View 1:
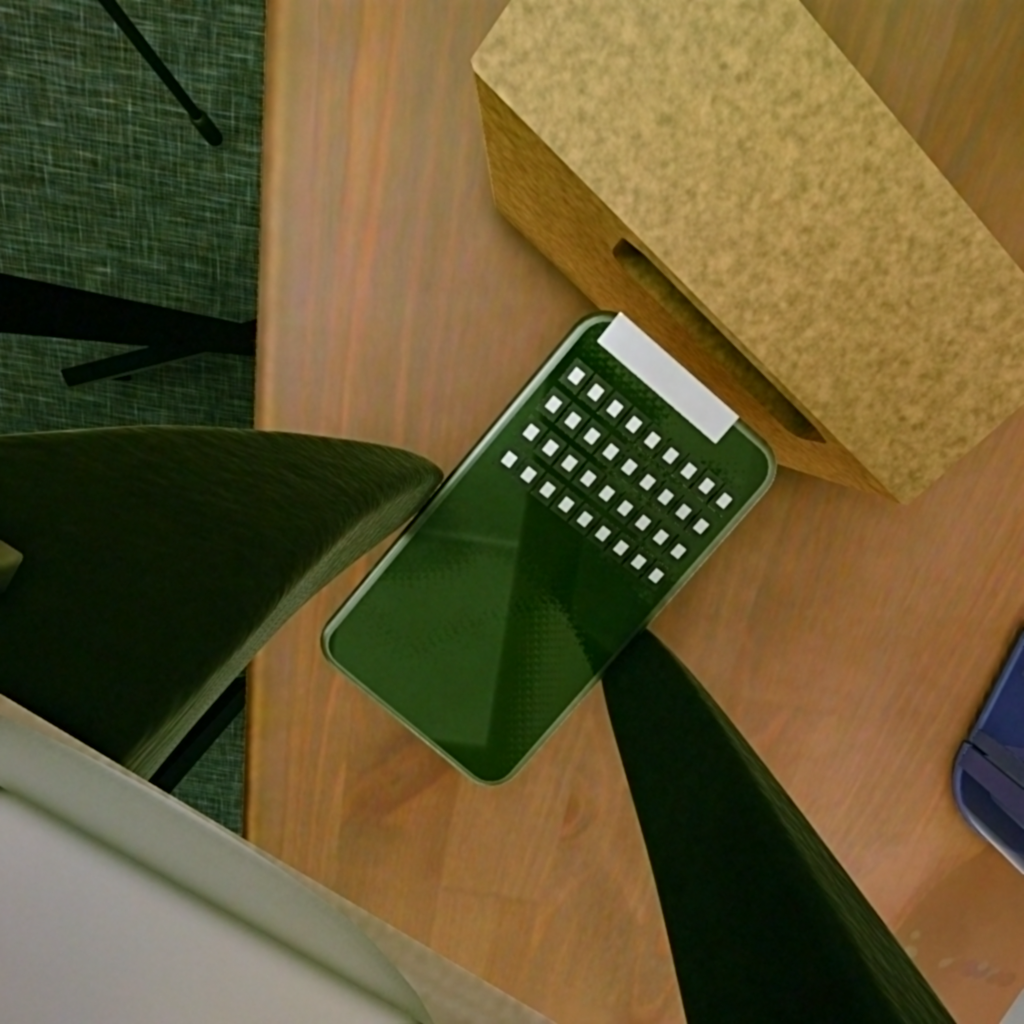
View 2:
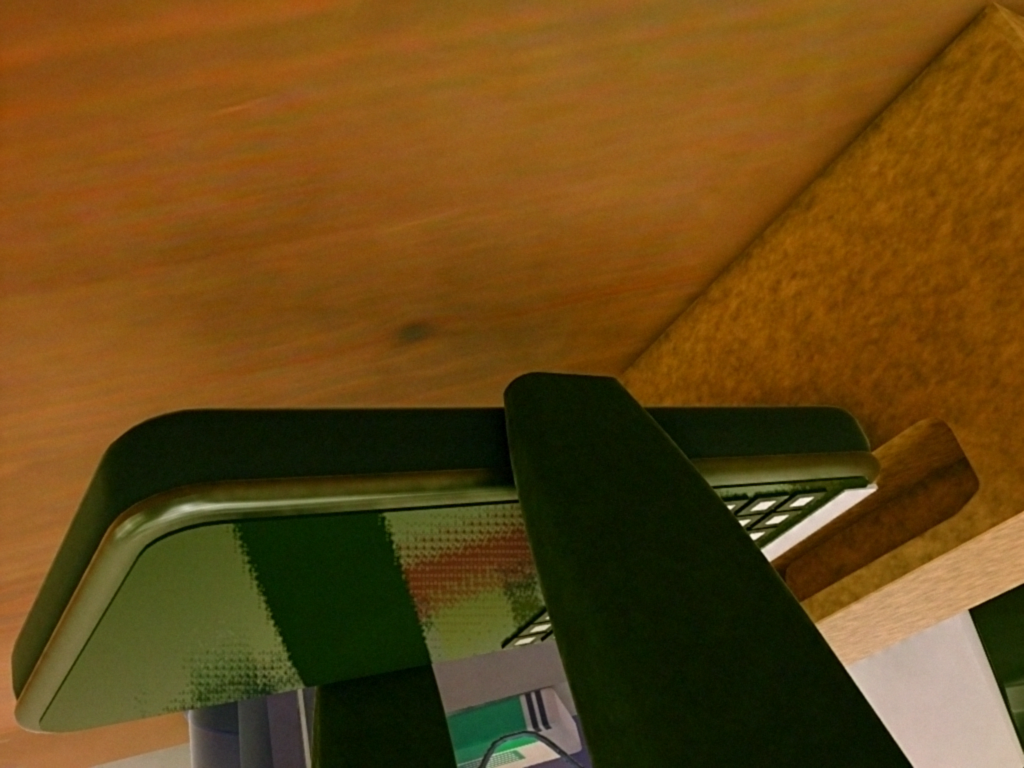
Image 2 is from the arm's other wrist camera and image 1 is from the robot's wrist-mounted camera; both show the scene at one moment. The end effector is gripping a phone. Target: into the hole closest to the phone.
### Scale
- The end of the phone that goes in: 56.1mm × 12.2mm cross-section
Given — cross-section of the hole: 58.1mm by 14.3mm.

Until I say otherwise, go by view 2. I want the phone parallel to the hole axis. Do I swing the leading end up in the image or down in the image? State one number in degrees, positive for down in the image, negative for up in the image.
5
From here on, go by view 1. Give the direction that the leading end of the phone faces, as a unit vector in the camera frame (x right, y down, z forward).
[0.61, -0.78, -0.16]
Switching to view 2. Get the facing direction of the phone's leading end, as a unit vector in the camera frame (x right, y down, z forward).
[0.86, -0.01, 0.51]
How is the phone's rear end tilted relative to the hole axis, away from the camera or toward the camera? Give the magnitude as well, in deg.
away, 1°
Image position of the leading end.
[770, 521]
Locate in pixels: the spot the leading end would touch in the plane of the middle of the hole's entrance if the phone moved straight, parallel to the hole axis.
[801, 521]
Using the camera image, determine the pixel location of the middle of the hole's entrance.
[817, 540]
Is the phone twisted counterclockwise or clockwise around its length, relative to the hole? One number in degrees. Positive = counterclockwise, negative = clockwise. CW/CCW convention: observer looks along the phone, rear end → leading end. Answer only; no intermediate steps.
1
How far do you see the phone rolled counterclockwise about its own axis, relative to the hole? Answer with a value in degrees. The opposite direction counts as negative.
1
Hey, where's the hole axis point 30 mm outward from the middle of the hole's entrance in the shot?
[674, 543]
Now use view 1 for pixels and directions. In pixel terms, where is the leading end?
[691, 379]
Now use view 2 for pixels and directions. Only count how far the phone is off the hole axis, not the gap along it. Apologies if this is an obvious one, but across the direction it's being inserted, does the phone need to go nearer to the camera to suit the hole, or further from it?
nearer
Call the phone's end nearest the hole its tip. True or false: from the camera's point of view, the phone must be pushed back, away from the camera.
False
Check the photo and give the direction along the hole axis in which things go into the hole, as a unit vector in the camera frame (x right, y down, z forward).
[0.85, 0.07, 0.52]
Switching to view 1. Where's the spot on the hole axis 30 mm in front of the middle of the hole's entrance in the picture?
[615, 457]
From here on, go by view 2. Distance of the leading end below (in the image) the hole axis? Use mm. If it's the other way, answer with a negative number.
-3.2
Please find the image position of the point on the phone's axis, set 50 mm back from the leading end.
[499, 552]
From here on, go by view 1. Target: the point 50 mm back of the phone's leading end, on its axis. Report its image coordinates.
[547, 554]
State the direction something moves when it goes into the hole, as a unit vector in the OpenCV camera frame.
[0.65, -0.73, -0.22]
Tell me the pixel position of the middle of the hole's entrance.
[718, 347]
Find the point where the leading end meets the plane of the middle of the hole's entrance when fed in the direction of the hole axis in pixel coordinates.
[715, 353]
